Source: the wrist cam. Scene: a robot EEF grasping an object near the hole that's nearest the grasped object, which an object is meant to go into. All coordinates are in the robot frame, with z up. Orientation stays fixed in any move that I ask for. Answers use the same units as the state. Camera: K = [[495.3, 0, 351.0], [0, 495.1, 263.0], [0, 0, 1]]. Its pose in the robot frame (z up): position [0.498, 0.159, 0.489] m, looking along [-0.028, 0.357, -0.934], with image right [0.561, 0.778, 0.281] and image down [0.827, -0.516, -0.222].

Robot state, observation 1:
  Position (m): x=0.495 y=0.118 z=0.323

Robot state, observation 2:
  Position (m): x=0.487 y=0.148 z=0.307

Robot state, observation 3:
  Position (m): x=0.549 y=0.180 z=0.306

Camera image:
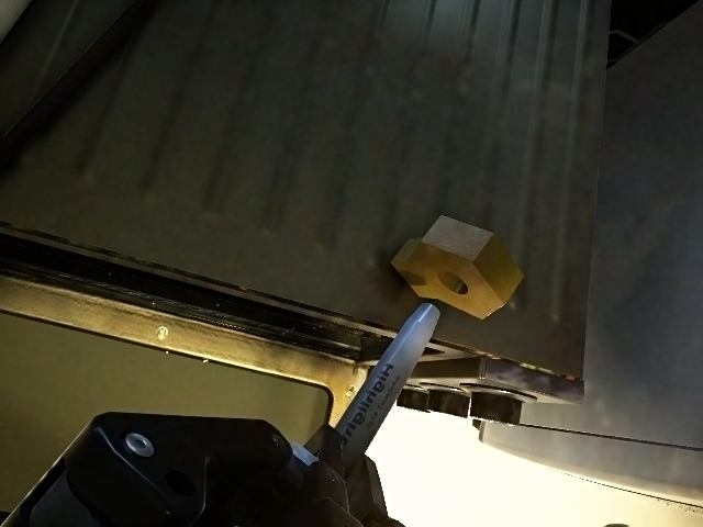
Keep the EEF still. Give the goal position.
x=0.549 y=0.180 z=0.306

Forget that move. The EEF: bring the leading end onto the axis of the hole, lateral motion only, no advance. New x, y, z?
x=0.550 y=0.180 z=0.304
